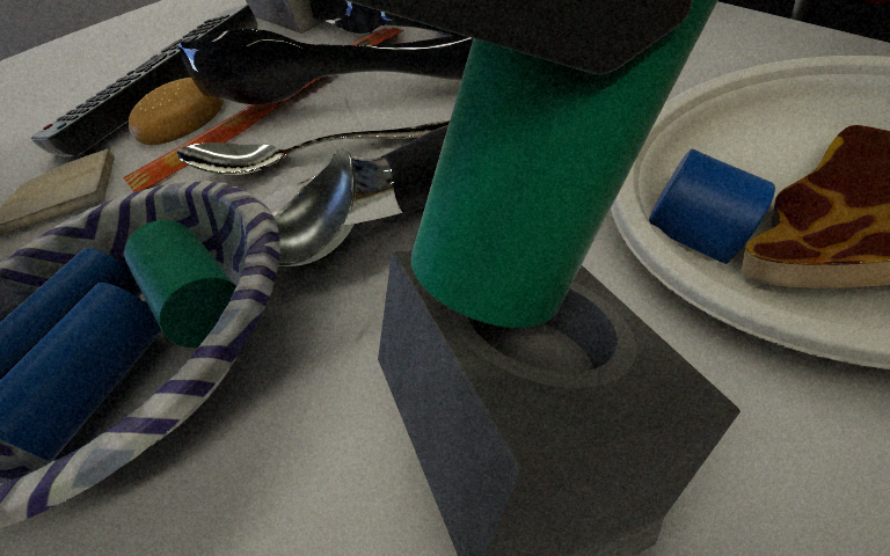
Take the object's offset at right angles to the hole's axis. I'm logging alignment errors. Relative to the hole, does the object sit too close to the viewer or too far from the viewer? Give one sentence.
It sits too close to the viewer.
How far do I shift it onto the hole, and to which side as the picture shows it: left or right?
12.5 mm to the right
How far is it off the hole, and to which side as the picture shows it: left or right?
12.5 mm to the left
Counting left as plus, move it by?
-12.5 mm
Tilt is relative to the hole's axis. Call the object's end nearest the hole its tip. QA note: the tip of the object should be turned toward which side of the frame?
Right
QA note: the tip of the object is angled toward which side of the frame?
Left
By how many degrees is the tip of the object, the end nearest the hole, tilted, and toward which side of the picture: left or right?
6° to the left
